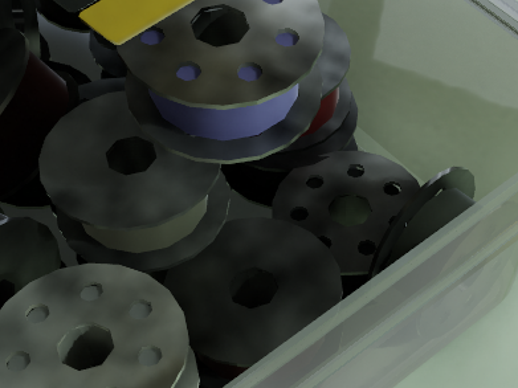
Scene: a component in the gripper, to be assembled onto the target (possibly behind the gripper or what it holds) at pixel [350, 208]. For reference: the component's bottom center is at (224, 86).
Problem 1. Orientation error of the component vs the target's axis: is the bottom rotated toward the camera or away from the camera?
Away
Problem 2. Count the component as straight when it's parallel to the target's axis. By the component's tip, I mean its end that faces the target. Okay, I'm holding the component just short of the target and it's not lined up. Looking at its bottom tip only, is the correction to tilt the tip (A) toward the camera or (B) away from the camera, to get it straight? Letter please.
A
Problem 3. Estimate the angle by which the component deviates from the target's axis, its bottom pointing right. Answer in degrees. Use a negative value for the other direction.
-3
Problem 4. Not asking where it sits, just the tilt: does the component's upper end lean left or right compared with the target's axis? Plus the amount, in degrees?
Right, 3 degrees
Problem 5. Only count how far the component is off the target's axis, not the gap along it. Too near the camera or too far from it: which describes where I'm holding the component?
Too near the camera.
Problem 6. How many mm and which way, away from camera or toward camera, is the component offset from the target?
5.2 mm toward the camera.
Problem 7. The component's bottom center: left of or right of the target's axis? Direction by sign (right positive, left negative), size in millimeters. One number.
-13.7
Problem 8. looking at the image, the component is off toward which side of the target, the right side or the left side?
the left side
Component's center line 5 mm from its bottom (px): (222, 52)
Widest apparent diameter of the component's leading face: 195 px
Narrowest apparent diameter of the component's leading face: 146 px
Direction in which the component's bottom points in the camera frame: [-0.08, 0.48, 0.87]
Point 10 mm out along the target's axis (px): (349, 158)
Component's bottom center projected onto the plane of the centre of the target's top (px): (248, 247)
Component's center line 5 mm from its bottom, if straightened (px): (219, 51)
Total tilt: 4 degrees
